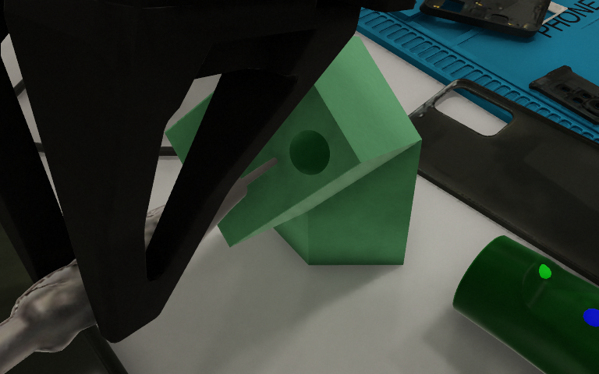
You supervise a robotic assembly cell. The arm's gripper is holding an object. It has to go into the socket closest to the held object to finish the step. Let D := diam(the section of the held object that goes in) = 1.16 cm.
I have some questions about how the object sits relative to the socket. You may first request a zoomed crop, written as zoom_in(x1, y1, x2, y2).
zoom_in(220, 110, 380, 270)
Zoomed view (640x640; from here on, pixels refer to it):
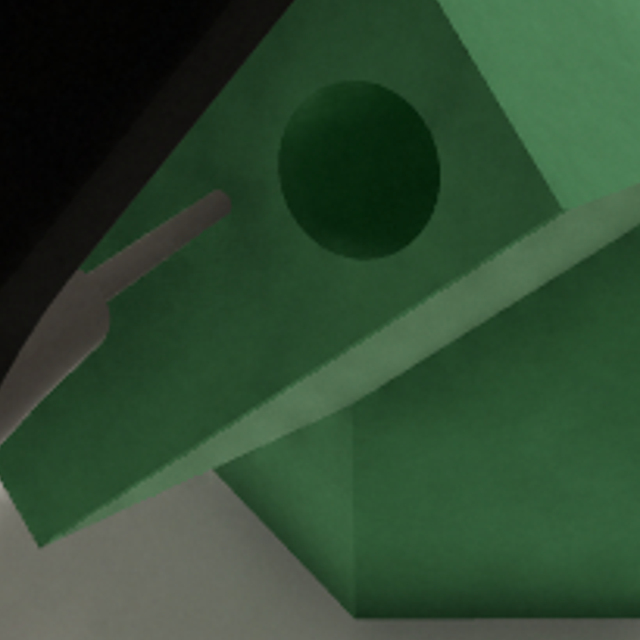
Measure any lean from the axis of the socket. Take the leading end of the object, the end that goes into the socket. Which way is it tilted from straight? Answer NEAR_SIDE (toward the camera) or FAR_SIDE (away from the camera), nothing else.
NEAR_SIDE
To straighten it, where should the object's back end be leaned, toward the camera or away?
It should be leaned toward the camera.
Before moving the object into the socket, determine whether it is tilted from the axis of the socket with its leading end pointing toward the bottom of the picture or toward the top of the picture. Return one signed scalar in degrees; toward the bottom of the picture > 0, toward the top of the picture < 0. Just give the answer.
-12
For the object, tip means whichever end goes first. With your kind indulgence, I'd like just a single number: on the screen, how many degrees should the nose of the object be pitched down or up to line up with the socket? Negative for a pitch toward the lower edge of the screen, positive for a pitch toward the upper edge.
-12°
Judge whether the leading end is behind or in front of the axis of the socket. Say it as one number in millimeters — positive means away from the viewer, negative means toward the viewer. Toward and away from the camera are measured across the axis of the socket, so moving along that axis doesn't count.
10.9
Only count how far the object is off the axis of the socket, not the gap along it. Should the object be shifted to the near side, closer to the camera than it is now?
Yes
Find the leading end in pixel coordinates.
(220, 202)
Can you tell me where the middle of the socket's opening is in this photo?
(358, 170)
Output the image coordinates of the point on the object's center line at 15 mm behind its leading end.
(96, 287)
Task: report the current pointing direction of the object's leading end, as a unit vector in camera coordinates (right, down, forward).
[0.53, -0.41, 0.74]
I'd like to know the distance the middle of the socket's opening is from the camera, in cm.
18.2 cm
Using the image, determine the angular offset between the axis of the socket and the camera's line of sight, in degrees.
28
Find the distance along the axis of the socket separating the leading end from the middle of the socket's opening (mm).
1.1
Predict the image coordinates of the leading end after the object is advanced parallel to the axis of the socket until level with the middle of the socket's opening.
(227, 200)
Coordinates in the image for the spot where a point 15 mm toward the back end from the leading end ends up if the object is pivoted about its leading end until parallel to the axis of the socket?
(107, 235)
